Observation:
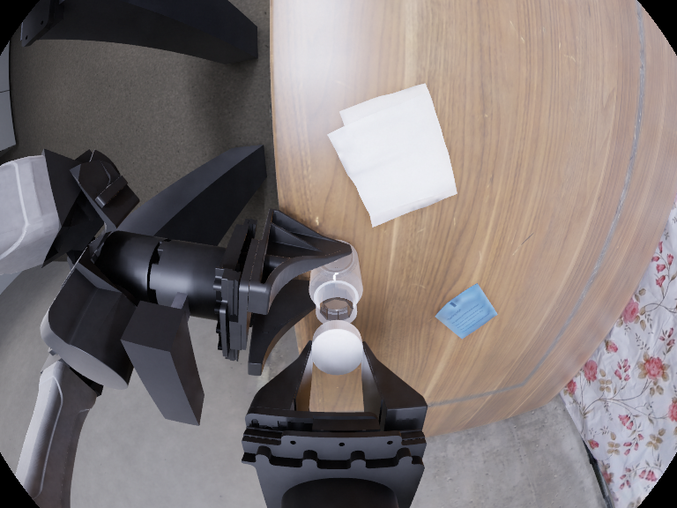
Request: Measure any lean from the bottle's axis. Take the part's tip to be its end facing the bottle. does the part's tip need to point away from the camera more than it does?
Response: no
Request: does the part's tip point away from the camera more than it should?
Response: yes
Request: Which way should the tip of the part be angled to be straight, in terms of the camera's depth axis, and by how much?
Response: Toward the camera, 26°
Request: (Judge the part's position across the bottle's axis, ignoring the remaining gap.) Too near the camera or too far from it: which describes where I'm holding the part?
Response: Too far from it.
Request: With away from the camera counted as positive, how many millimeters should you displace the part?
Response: -12.8 mm
